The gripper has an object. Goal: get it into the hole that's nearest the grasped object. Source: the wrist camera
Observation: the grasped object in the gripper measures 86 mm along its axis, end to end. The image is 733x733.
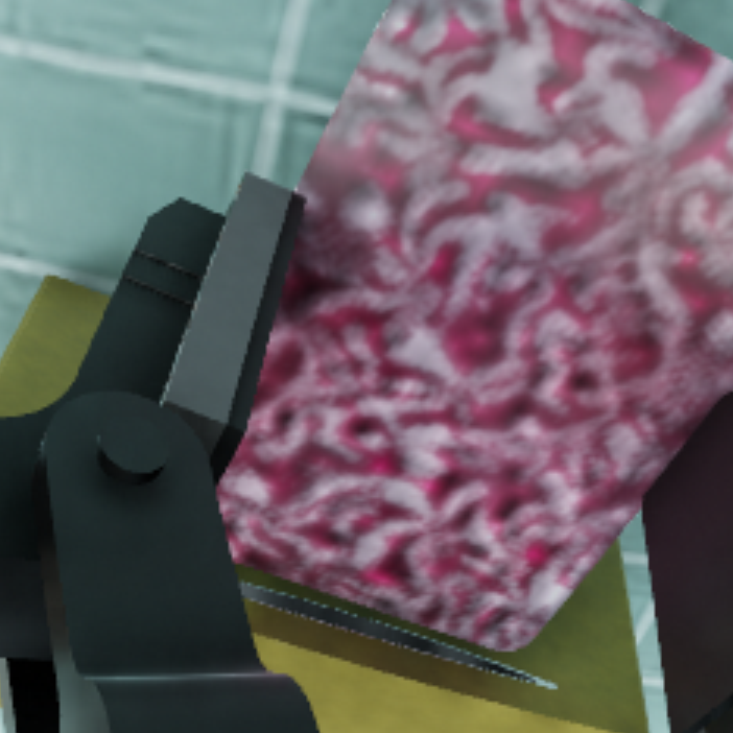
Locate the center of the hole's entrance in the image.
[350, 622]
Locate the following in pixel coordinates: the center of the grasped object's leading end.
[336, 597]
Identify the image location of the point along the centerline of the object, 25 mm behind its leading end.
[416, 472]
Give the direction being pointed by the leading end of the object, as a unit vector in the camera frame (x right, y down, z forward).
[-0.47, 0.75, 0.47]
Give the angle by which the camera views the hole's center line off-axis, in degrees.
42.6
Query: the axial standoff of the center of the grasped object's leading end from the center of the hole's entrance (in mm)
2.2
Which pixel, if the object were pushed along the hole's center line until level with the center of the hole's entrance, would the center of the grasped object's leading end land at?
[330, 606]
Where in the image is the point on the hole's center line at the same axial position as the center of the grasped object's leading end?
[356, 613]
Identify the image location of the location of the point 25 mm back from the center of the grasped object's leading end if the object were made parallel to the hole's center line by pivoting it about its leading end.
[411, 478]
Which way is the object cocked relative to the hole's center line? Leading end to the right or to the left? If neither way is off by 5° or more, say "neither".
neither
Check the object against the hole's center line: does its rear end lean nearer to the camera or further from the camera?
further
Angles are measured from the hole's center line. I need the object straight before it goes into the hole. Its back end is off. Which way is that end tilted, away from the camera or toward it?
Away from the camera.
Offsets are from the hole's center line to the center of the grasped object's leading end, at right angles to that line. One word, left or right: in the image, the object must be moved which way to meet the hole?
right
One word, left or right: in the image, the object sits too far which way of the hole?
left
